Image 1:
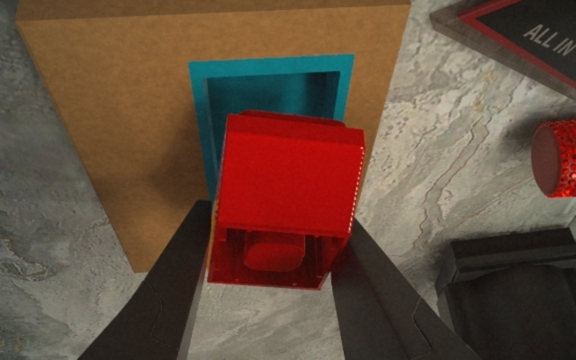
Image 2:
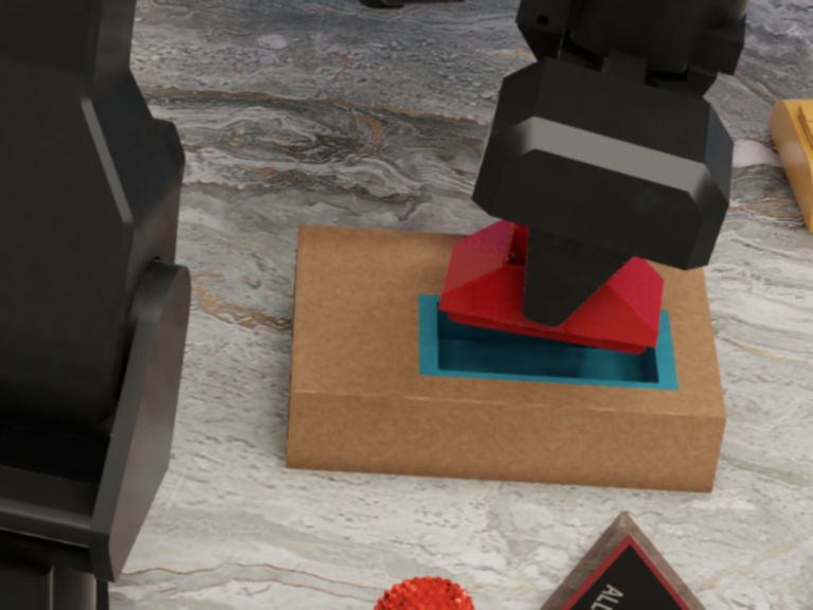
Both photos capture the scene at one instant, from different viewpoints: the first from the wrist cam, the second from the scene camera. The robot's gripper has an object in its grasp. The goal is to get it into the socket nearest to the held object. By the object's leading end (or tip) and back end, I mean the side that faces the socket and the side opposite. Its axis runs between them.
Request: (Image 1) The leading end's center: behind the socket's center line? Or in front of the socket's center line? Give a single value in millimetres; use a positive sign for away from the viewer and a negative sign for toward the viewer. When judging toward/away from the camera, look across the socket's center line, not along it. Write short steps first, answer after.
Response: Image 1: leading end at (274, 182), socket at (271, 153)
Image 2: leading end at (549, 316), socket at (546, 341)
Let g be the gap along the axis, d the offset away from image 1's camera, and s the offset to the right in image 1
s ≈ 0.1 mm
In image 1 it looks 8.1 mm out along the axis: 0.82 g + 0.58 d = 8.1
In image 2 it looks -0.3 mm across the axis (right is positive): -0.98 d + 0.2 s = -0.3
Solving: g = 9.6 mm, d = 0.3 mm
=> +0.3

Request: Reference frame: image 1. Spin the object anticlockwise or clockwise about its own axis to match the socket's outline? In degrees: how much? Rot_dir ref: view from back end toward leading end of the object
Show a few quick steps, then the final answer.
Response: Across its leading end, its midline runs from (226, 178) to (321, 187)
Matched to the socket, that would run from (226, 182) to (322, 183)
So it's rolled about 9° clockwise
=> anticlockwise, 9 deg

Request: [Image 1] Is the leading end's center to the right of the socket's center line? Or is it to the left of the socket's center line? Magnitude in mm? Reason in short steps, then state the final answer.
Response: Leading end at (274, 182), socket at (271, 153)
Gap along the axis ≈ 9.7 mm
Pushed straight in, it lands at (271, 154)
Its miss has a component of 0.4 px to the right
Scale that way ≈ 3.5 px/mm
Offset = 0.4 / 3.5 = 0.1 mm
=> right, 0.1 mm

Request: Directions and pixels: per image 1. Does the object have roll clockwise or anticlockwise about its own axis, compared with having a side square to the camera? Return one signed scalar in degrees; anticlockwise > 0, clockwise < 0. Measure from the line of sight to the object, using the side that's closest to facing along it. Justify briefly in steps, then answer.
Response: Across its leading end, its midline runs from (226, 178) to (321, 187)
Square to the camera, that would run from (226, 182) to (322, 183)
So it's rolled about 9° clockwise
=> -9

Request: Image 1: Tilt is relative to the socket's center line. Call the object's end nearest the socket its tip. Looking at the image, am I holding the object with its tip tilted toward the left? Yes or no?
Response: No

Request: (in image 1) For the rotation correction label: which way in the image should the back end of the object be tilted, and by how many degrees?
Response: Right, 5°

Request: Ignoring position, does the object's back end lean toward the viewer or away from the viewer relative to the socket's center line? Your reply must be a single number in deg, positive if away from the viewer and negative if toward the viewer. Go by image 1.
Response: -2

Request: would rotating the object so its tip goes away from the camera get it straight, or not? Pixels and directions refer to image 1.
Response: no
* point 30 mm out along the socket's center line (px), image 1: (280, 248)
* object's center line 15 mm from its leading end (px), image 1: (274, 230)
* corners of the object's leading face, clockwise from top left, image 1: (238, 106), (349, 119), (300, 237), (217, 230)
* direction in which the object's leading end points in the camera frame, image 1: [-0.01, -0.82, 0.57]
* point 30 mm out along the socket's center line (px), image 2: (558, 260)
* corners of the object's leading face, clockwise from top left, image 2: (457, 276), (649, 309), (644, 357), (446, 322)
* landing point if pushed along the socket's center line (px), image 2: (545, 341)

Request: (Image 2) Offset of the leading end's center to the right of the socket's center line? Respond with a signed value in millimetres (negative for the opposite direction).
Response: -0.3
